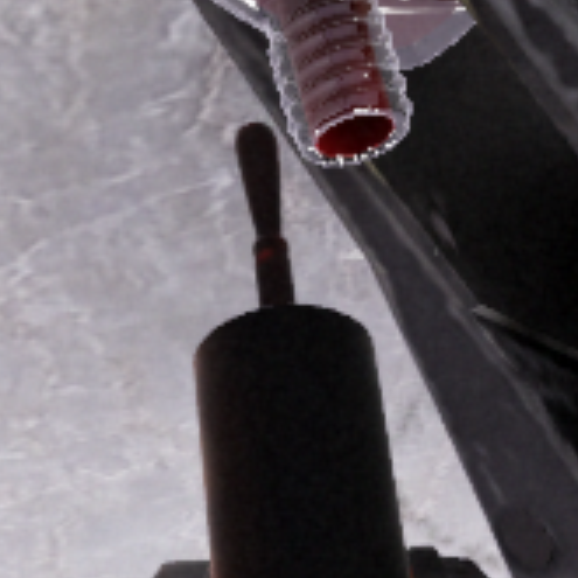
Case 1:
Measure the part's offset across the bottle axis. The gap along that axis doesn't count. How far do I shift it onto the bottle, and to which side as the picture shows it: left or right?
8.9 mm to the right
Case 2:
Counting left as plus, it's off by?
8.9 mm
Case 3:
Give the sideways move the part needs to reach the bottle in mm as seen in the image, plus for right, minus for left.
+8.9 mm
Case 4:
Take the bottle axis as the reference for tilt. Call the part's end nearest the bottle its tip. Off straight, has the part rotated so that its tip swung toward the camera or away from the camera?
Away from the camera
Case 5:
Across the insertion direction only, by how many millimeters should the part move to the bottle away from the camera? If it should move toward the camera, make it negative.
+7.8 mm
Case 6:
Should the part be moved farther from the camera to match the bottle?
Yes
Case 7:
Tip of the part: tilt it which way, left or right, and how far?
4° to the left
